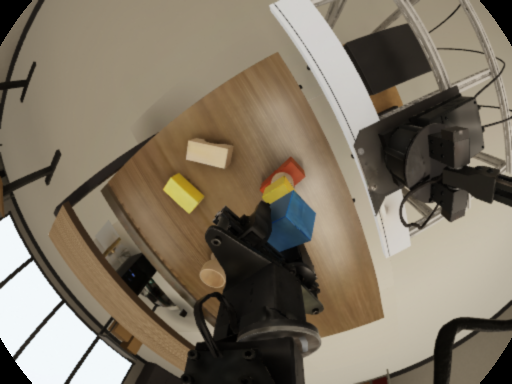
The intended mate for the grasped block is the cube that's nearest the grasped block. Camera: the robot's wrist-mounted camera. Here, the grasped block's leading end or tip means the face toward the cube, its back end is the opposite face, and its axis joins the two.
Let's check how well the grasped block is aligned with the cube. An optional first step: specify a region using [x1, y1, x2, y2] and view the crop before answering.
[230, 170, 330, 270]
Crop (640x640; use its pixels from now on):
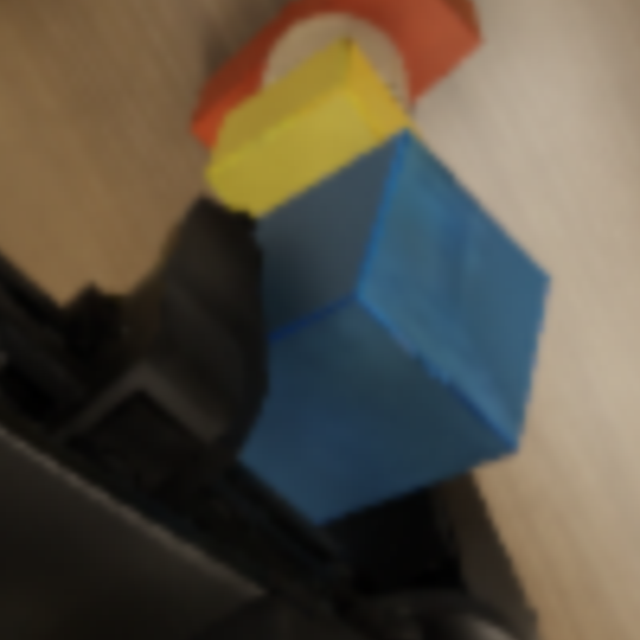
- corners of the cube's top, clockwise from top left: [199, 176], [342, 80], [442, 216], [300, 303]
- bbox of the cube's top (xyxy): [199, 80, 442, 303]
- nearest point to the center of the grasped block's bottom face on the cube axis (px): [307, 307]
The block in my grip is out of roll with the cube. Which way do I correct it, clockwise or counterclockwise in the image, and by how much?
Clockwise, by 5°.
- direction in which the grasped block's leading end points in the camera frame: [0.33, -0.60, 0.73]
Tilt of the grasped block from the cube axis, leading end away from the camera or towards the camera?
towards
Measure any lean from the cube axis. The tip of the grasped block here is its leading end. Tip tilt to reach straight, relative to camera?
18° away from the camera.
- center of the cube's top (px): [320, 196]
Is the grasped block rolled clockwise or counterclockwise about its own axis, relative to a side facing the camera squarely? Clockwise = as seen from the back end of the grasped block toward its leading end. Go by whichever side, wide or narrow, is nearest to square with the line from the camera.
clockwise
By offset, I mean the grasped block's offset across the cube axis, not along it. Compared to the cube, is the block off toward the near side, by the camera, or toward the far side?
Toward the near side, 2.6 mm.
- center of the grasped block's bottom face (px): [316, 291]
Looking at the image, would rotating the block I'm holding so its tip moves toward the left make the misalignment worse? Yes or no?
No
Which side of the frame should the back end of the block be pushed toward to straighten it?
Right
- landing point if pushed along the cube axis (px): [328, 183]
